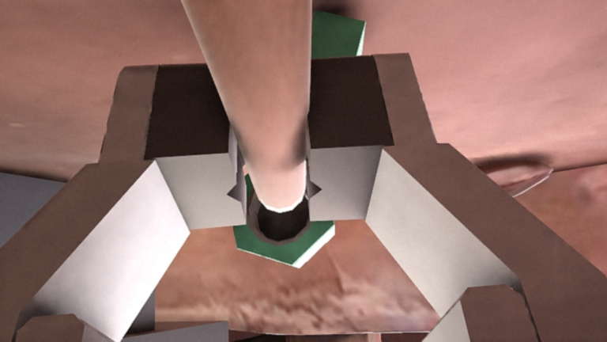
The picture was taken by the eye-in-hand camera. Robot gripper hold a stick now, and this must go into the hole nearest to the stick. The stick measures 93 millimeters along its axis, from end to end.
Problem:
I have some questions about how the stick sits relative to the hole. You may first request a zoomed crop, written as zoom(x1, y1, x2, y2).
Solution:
zoom(190, 90, 390, 290)
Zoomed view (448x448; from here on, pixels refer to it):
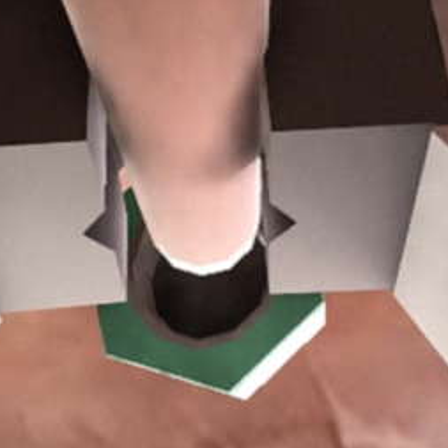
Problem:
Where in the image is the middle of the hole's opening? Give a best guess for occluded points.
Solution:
[201, 265]
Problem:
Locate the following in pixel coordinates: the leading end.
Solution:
[204, 217]
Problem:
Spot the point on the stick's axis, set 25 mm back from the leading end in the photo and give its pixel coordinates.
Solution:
[195, 182]
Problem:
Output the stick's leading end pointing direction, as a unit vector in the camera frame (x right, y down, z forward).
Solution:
[-0.02, 0.15, 0.99]
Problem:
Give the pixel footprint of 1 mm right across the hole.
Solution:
8.1
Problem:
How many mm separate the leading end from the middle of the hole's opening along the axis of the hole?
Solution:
Unclear when looking along the axis: about 8 to 22 mm. A side view would settle it.
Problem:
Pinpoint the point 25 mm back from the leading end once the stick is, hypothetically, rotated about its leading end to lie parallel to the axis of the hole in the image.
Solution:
[169, 156]
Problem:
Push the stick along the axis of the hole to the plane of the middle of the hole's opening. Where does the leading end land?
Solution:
[221, 247]
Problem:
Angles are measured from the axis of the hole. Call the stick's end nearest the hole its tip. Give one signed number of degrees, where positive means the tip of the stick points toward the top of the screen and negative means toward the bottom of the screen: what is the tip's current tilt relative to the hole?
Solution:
5
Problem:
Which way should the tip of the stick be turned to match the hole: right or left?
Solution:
Right
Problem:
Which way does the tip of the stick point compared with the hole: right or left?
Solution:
Left
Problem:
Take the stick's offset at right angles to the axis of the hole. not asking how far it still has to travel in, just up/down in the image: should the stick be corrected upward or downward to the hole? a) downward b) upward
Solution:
a
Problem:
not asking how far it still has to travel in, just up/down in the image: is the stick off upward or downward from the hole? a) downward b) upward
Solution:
b
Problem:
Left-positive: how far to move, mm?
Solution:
2 mm
